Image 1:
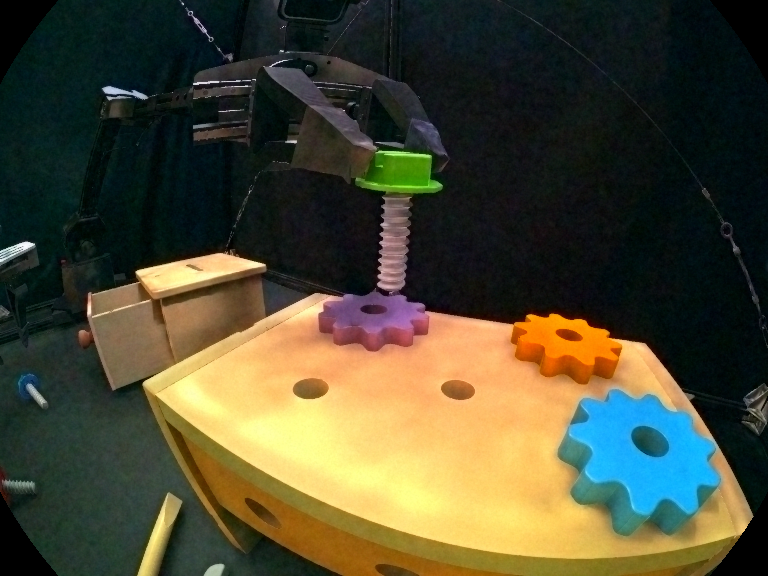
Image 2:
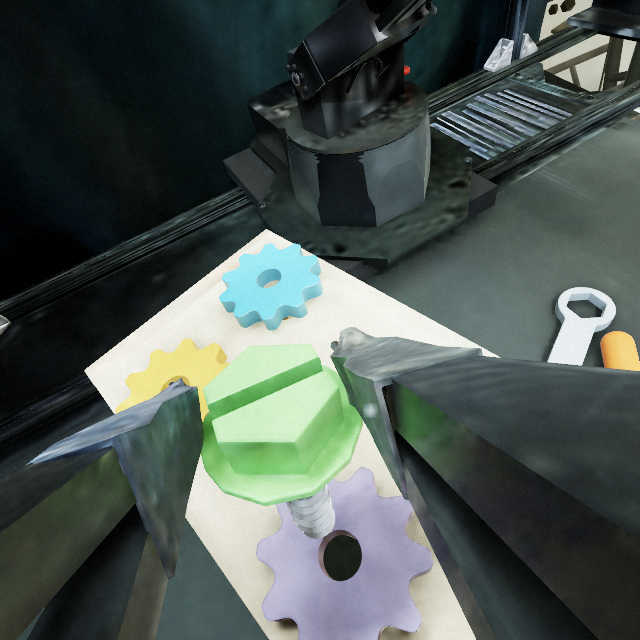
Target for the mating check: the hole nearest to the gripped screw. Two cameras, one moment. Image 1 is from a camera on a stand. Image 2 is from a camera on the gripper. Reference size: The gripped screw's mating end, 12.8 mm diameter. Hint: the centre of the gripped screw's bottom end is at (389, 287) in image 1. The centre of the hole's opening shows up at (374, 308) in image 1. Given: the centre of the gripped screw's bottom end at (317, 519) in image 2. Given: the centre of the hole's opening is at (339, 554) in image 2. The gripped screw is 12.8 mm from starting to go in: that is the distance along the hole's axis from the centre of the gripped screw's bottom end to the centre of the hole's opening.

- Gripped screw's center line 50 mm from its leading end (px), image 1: (397, 176)
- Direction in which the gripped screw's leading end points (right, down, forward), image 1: [-0.06, 0.87, 0.48]
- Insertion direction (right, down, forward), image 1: [-0.03, 0.96, 0.29]
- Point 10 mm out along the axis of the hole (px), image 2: (334, 549)
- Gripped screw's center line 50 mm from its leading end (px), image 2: (281, 416)
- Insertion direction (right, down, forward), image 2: [0.20, 0.60, 0.77]
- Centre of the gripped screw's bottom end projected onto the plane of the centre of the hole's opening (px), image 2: (325, 527)
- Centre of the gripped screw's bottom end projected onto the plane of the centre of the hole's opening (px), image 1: (388, 313)
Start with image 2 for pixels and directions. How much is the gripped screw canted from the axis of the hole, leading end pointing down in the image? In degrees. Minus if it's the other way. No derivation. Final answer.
+12
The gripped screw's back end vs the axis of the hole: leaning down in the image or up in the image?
Up
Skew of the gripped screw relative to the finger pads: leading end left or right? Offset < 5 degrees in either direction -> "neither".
neither
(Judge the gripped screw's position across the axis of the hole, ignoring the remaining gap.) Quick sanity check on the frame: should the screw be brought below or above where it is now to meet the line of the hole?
Below
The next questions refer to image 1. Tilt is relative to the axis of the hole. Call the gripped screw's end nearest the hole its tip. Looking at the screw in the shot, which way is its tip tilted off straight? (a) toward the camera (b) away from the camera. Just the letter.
b
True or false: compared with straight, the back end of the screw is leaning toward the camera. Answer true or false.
true
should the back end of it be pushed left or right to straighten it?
left
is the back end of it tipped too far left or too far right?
right
